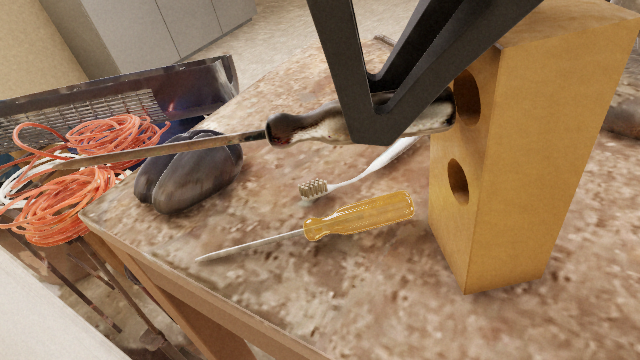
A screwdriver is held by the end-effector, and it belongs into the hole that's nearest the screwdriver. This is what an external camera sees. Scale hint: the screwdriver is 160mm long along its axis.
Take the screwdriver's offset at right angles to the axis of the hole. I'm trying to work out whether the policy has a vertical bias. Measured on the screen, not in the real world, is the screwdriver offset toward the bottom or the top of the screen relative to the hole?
Bottom

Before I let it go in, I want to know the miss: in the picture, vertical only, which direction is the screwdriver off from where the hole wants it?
Down

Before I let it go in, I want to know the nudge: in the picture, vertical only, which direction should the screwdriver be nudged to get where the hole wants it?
Up

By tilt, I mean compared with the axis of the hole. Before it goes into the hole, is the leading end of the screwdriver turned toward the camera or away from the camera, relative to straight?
toward

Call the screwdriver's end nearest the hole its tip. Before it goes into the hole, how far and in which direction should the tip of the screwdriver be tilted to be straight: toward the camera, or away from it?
6° away from the camera

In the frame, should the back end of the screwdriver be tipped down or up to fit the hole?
down

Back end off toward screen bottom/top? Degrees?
Toward screen top, 4°

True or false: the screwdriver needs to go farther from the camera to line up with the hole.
False

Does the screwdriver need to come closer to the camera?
Yes.

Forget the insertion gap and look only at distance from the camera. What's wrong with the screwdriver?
Too far from the camera.
